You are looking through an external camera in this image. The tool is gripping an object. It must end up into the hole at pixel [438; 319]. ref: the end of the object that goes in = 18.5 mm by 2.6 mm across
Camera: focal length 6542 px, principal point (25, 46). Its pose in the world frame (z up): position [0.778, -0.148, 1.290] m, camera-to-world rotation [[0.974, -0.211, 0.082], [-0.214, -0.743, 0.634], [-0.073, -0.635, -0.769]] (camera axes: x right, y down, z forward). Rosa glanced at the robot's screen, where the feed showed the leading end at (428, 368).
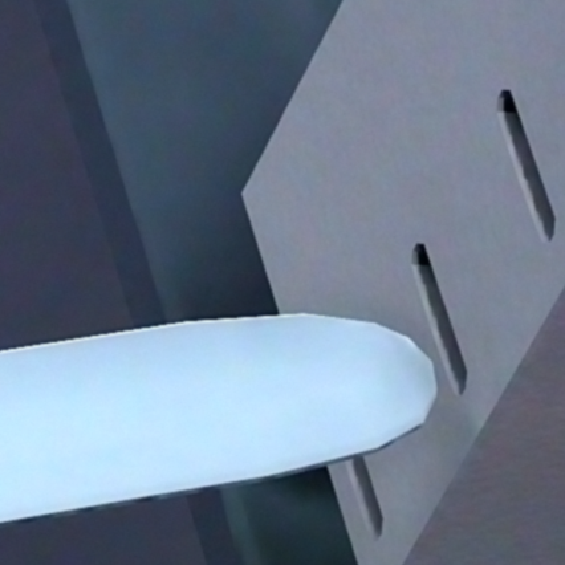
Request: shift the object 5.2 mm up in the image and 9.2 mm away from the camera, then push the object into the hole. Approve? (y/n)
No. Swing the object's rear end 11° up in the image and 4° away from the camera, pivoting on its leading end. Then make that move, and guide it straight in.
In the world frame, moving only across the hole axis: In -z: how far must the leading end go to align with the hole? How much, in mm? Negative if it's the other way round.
3.3
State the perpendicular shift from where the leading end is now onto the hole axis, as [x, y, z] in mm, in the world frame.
[-1.4, 9.9, -3.3]
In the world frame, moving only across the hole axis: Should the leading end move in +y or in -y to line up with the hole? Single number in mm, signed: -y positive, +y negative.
-9.9
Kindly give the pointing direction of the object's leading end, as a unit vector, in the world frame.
[0.93, 0.18, -0.33]
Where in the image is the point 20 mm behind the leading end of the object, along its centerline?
(258, 397)
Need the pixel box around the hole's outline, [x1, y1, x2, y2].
[412, 243, 466, 395]
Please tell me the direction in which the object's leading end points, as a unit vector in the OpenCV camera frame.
[0.89, -0.12, 0.45]
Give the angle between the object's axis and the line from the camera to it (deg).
60°
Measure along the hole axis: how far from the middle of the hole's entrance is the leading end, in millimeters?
5.5 mm
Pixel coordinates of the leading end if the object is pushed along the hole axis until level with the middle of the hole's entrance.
(475, 371)
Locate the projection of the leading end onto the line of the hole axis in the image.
(391, 316)
